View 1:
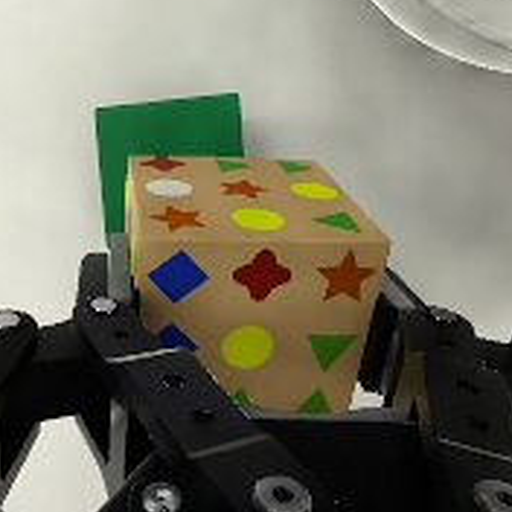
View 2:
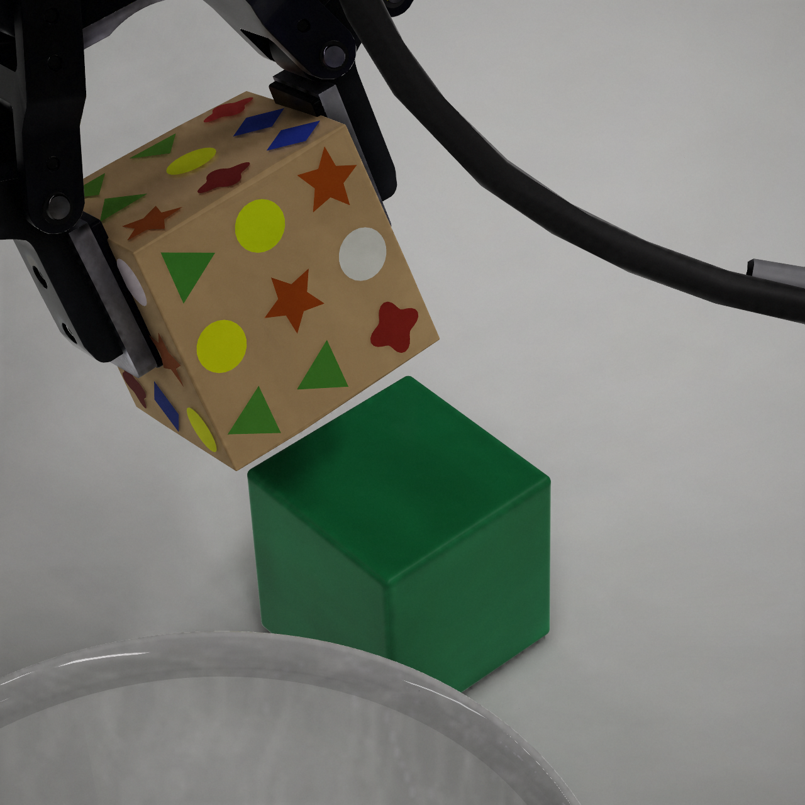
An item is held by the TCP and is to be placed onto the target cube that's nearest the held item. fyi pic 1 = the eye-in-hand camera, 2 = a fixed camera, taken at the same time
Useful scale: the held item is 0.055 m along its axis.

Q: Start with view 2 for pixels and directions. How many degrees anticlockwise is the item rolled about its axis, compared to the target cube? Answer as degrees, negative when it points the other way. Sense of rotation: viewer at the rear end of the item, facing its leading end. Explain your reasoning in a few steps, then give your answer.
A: Across its leading end, its midline runs from (186, 443) to (387, 321)
Matched to the target cube, that would run from (195, 447) to (378, 318)
So it's rolled about 9° clockwise
Answer: -9
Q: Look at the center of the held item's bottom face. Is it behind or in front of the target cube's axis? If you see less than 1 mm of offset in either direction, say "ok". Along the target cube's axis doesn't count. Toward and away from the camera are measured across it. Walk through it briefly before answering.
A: Leading end at (288, 381), target cube at (398, 473)
Gap along the axis ≈ 19.7 mm
Pushed straight on, it lands at (293, 447)
Its miss has a component of 32.1 px away from the viewer
Scale that way ≈ 3.06 px/mm
Offset = 32.1 / 3.06 = 10.5 mm
Answer: Behind
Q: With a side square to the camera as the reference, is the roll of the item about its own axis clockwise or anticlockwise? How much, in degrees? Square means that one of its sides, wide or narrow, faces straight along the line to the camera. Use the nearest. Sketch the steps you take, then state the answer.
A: Across its leading end, its midline runs from (186, 443) to (387, 321)
Square to the camera, that would run from (177, 431) to (399, 331)
So it's rolled about 17° anticlockwise
Answer: 17° anticlockwise
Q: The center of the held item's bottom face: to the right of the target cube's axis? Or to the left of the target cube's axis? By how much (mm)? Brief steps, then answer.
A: Leading end at (288, 381), target cube at (398, 473)
Gap along the axis ≈ 19.7 mm
Pushed straight on, it lands at (293, 447)
Its miss has a component of 102.5 px to the left
Scale that way ≈ 4.49 px/mm
Offset = 102.5 / 4.49 = 22.8 mm
Answer: 22.8 mm left
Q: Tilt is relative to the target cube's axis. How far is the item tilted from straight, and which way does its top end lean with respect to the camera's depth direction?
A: 16 degrees, top end away from the camera
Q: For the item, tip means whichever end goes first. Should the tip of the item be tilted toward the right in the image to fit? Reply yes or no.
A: no
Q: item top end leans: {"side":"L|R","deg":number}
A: {"side":"L","deg":18}
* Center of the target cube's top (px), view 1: (171, 172)
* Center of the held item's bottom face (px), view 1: (213, 239)
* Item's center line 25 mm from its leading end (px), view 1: (226, 280)
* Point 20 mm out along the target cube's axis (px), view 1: (168, 169)
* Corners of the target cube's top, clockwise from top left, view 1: (92, 107), (240, 90), (251, 239), (105, 251)
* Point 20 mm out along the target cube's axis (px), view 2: (395, 405)
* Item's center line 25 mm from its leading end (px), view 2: (244, 284)
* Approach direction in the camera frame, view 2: [0.03, 0.75, 0.67]
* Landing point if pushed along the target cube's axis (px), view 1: (211, 236)
